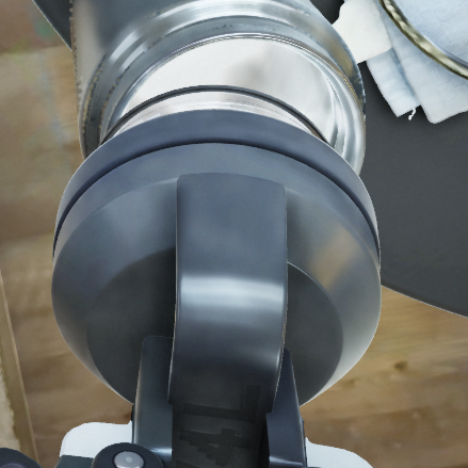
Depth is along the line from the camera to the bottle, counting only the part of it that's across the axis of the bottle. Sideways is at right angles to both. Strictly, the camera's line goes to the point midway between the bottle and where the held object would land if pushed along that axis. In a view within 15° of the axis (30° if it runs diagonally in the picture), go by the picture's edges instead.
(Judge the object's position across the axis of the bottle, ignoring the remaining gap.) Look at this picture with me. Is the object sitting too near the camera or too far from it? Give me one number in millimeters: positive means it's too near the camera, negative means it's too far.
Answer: -1.8 mm

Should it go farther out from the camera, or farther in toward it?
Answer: Farther in toward the camera, 1.8 mm.

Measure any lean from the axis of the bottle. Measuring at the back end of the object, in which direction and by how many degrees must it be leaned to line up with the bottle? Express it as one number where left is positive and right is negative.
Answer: -11.6°

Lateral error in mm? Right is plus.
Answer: -9.0 mm

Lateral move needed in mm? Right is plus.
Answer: 9.0 mm

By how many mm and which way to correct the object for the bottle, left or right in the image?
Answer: 9.0 mm right

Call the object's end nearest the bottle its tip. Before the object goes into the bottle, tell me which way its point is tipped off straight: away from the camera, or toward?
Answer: Toward

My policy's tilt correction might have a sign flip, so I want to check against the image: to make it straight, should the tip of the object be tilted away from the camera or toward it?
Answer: The tip should be tilted away from the camera.

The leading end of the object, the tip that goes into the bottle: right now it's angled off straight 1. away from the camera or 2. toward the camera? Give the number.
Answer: 2
